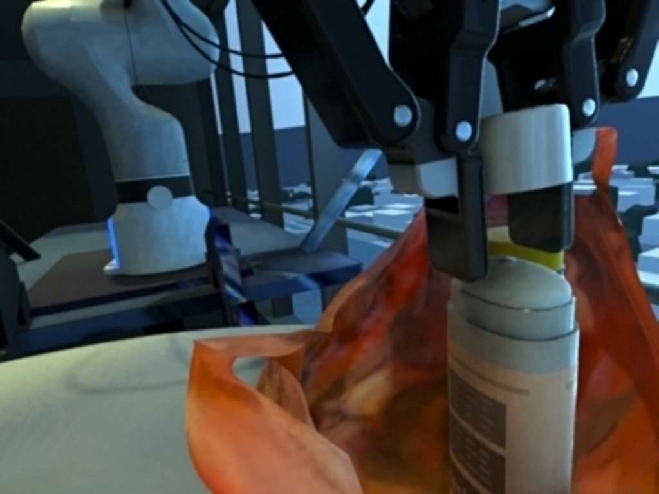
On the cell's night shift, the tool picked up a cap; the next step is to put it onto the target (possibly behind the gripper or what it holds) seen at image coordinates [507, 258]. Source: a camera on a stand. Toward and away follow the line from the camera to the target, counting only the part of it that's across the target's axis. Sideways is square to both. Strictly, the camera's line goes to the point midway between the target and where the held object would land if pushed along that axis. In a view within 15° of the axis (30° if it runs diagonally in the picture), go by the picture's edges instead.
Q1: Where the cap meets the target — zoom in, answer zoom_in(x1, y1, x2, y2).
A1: zoom_in(390, 90, 610, 310)
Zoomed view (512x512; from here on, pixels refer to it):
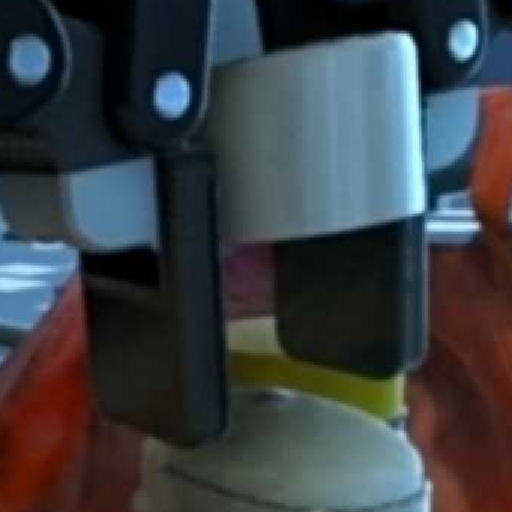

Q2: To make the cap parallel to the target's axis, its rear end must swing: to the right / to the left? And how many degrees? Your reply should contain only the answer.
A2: right, 5.3 degrees

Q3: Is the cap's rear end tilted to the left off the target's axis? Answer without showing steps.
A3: yes

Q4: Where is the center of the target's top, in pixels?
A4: (273, 393)

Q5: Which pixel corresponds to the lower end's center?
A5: (246, 226)

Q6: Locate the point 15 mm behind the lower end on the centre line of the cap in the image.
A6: (235, 114)

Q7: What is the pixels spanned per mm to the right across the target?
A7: 7.7

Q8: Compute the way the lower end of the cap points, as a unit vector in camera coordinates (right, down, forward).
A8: [0.17, 0.97, 0.18]

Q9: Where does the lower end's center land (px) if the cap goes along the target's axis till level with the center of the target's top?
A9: (245, 393)

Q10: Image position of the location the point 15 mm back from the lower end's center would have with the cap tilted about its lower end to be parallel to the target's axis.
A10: (247, 113)

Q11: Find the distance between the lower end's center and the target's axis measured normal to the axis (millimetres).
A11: 4 mm
